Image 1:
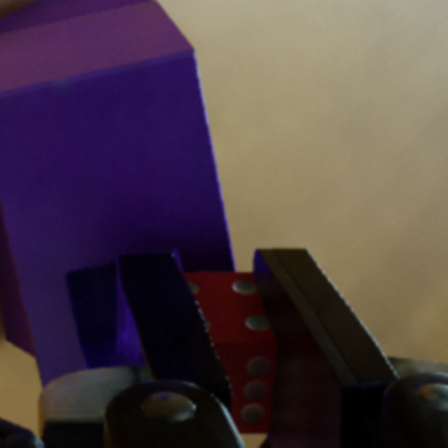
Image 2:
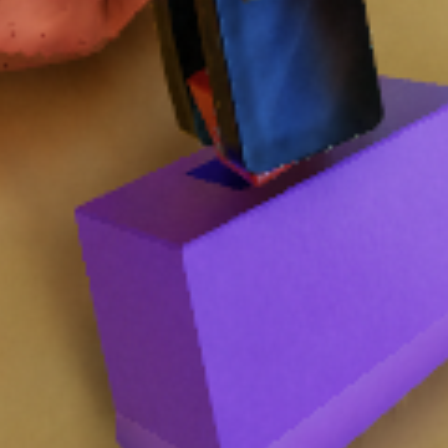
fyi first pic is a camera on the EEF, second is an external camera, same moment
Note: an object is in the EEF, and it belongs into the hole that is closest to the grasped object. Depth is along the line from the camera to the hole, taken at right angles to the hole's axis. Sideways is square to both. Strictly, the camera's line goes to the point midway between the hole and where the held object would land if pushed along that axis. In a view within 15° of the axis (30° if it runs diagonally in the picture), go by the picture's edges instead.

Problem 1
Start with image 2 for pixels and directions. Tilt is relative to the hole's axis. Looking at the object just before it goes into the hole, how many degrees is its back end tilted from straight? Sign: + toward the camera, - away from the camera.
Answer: +5°
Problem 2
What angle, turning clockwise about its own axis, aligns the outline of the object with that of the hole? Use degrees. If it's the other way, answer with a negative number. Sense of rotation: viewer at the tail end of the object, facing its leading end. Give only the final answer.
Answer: -13
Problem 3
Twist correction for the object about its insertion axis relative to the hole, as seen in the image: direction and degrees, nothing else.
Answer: counterclockwise 13°
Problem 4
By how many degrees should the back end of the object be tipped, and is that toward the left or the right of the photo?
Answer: 11°, toward the right.
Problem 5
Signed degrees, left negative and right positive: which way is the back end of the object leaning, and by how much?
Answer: -11°
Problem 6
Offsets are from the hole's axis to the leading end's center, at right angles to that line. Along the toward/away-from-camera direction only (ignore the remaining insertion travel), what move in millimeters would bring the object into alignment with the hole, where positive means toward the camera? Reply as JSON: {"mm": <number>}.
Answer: {"mm": -8}
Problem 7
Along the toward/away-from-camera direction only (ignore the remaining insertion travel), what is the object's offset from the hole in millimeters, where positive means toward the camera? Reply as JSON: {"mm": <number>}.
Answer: {"mm": 8}
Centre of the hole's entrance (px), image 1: [131, 312]
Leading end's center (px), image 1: [202, 315]
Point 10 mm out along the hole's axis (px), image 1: [142, 347]
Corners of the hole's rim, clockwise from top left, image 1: [63, 272], [177, 248], [198, 352], [86, 375]
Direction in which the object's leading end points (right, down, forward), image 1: [-0.02, -0.41, 0.91]
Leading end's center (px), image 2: [282, 147]
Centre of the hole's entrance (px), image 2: [255, 160]
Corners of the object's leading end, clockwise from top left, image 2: [219, 162], [305, 109], [348, 131], [257, 189]
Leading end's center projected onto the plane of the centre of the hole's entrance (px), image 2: [287, 171]
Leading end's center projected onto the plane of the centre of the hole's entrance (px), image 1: [197, 303]
